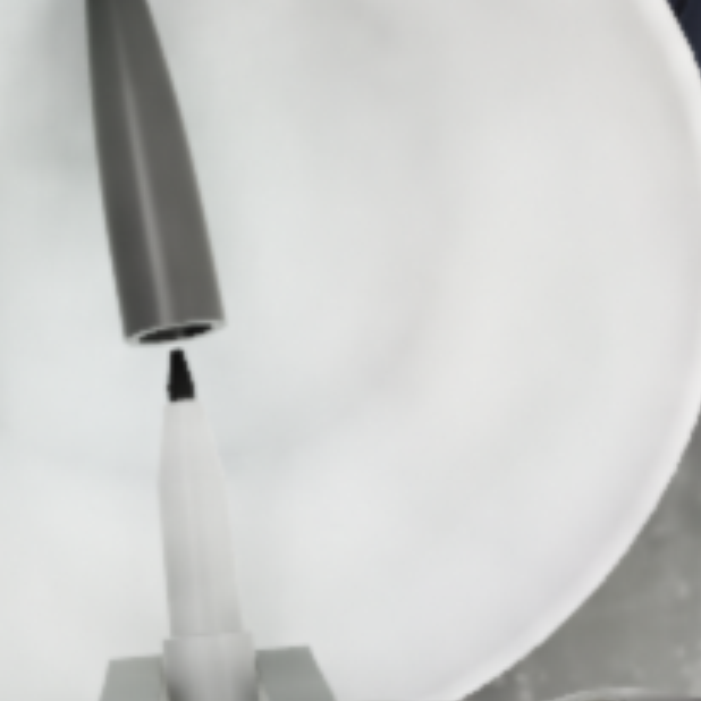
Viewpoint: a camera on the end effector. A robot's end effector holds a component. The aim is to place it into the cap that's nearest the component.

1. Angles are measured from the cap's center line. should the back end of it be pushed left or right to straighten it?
right
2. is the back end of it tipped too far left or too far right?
left
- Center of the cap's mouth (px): (175, 333)
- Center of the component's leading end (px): (176, 347)
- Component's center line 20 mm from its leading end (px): (193, 509)
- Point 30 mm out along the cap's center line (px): (220, 576)
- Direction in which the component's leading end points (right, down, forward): [-0.09, -0.98, 0.18]
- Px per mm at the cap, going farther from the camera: 1.4
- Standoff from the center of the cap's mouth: 1.7 mm
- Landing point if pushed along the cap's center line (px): (174, 333)
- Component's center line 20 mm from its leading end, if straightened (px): (205, 507)
